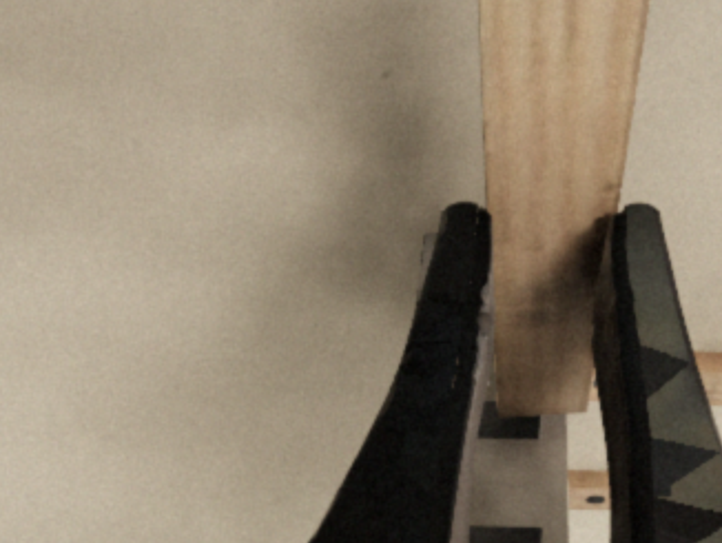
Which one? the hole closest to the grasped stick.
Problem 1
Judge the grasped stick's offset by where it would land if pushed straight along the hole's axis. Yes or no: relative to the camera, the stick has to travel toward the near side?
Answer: Yes

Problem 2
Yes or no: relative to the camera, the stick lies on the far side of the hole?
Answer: Yes

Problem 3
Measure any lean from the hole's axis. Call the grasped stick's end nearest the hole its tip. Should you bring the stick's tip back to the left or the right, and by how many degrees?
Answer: The left, 2°

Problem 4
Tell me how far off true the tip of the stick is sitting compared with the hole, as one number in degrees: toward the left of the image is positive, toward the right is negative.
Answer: -2°

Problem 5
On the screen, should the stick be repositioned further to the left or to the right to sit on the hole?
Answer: It should be repositioned further to the left.

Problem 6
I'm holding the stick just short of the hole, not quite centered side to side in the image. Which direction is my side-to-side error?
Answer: Rightward.

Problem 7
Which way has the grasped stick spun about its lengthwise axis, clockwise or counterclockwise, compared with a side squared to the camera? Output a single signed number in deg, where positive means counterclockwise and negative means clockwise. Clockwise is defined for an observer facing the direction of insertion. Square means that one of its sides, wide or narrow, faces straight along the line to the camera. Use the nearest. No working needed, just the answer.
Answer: 7

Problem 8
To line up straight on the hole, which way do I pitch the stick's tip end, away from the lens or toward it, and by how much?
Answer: Toward the lens, 6°

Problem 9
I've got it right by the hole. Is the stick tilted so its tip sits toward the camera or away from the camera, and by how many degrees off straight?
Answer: Tip away from the camera, 6°

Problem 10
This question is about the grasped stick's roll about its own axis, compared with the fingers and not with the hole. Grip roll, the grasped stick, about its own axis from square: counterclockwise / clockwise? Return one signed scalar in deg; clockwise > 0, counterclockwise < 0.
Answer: -6

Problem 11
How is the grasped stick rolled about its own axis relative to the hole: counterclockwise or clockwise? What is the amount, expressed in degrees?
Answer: Counterclockwise, 5°

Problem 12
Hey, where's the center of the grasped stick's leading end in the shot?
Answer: (541, 399)

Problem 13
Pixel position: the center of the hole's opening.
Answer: (494, 419)

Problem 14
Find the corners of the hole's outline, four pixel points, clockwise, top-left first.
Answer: (448, 400), (542, 402), (542, 439), (445, 437)

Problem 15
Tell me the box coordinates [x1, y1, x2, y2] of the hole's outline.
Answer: [445, 400, 542, 439]

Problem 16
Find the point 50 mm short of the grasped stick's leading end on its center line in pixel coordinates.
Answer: (548, 247)

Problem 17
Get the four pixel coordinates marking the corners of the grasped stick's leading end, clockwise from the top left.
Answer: (495, 386), (583, 381), (587, 413), (498, 419)

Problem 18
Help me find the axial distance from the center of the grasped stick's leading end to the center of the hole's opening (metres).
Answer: 0.0034 m

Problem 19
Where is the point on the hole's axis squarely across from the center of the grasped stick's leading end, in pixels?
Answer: (494, 410)

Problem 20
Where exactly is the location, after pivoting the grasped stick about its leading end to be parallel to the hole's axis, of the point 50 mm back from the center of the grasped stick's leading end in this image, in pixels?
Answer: (558, 223)

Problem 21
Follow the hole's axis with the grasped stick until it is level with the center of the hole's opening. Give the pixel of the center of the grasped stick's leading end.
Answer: (540, 409)
